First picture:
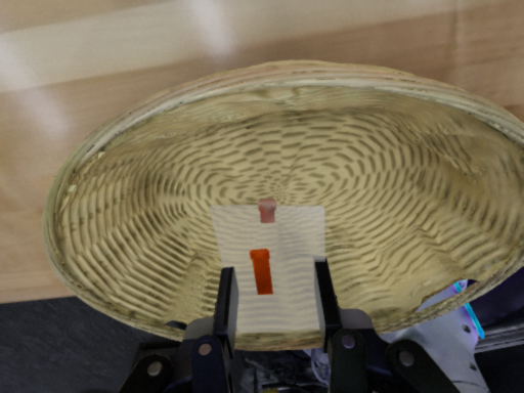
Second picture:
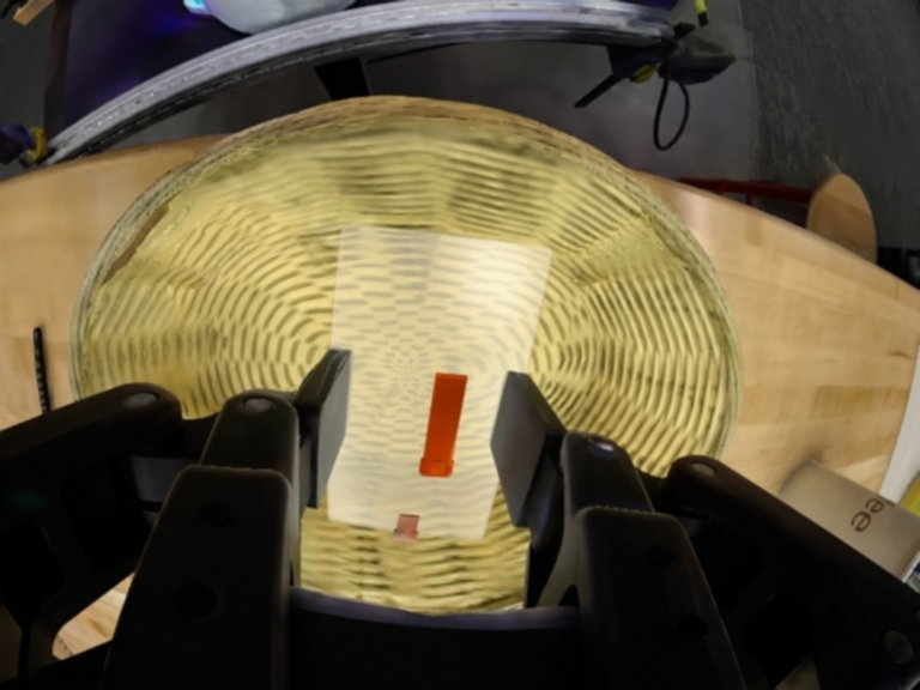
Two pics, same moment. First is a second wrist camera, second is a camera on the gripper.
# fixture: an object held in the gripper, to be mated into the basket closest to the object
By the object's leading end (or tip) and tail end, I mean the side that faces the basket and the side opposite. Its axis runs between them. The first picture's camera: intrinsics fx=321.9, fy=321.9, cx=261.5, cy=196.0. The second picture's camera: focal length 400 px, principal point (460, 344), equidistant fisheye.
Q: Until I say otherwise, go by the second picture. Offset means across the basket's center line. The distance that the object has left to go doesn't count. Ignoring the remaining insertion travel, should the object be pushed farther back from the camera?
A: Yes.
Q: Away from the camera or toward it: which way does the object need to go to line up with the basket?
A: away
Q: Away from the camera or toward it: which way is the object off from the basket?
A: toward
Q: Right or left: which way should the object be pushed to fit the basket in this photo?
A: It should be pushed to the left.
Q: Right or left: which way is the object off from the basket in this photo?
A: It's off to the right.
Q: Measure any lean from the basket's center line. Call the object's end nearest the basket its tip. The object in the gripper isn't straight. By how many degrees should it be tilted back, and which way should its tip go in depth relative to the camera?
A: 3.7°, tip away from the camera
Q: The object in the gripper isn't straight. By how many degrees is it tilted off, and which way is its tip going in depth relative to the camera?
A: 3.7°, tip toward the camera
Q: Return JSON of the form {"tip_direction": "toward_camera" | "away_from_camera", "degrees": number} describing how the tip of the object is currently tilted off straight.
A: {"tip_direction": "toward_camera", "degrees": 3.7}
